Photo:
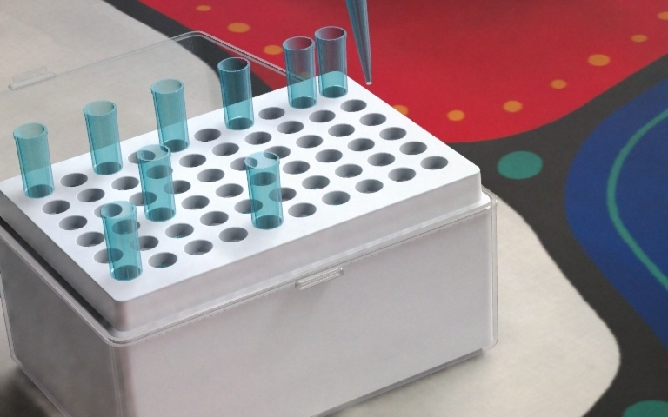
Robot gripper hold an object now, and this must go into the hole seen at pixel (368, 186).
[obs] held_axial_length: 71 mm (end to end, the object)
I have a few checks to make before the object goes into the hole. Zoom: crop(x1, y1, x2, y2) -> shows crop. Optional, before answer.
crop(190, 0, 520, 330)
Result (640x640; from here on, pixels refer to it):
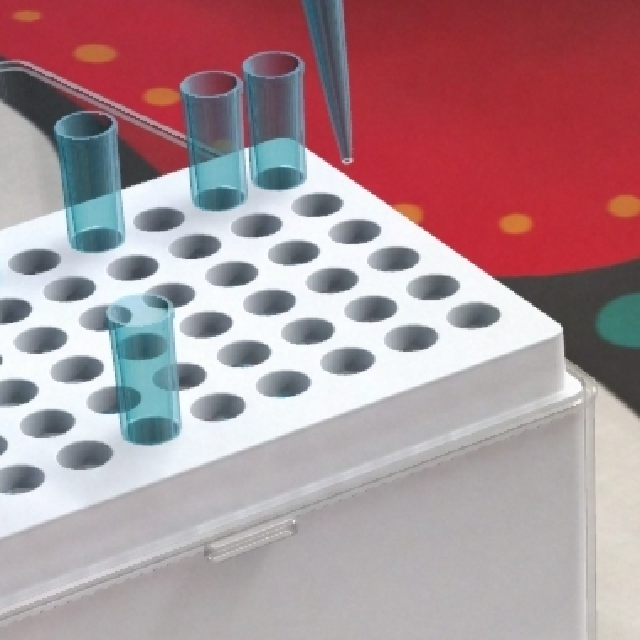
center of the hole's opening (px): [346, 360]
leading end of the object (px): [347, 160]
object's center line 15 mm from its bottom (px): [332, 66]
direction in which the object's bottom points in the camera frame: [0.14, 0.83, 0.55]
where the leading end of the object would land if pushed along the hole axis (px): [359, 347]
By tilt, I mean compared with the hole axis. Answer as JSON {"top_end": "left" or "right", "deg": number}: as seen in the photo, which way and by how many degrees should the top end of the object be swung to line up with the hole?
{"top_end": "right", "deg": 5}
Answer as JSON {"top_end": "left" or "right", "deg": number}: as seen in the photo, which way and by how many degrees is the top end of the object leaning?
{"top_end": "left", "deg": 5}
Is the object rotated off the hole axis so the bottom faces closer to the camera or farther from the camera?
farther
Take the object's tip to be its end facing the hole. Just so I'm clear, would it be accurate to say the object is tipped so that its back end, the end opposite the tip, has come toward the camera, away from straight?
Yes
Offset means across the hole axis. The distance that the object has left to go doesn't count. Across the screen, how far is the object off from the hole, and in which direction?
1.9 mm to the right
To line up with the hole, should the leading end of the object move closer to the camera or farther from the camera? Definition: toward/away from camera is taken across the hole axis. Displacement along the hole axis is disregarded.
closer
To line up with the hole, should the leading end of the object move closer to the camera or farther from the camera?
closer
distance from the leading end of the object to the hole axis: 4.0 mm
